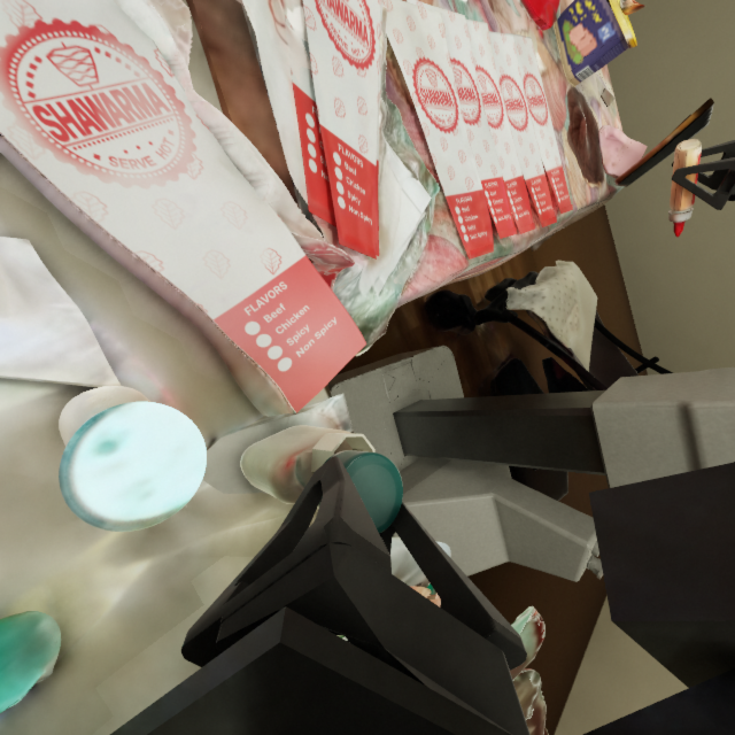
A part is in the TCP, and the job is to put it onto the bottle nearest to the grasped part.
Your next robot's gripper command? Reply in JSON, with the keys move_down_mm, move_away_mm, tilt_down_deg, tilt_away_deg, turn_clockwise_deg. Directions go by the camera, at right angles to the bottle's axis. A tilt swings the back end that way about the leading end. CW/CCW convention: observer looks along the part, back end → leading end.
{"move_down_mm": -12.6, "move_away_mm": 4.6, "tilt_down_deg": -1, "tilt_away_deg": 8, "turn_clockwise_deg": 0}
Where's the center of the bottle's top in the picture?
(354, 461)
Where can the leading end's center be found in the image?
(348, 487)
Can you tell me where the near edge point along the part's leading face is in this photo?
(315, 482)
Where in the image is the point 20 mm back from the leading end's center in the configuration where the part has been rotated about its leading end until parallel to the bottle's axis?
(375, 493)
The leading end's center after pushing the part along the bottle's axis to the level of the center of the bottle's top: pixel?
(342, 486)
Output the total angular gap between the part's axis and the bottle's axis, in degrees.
8.1°
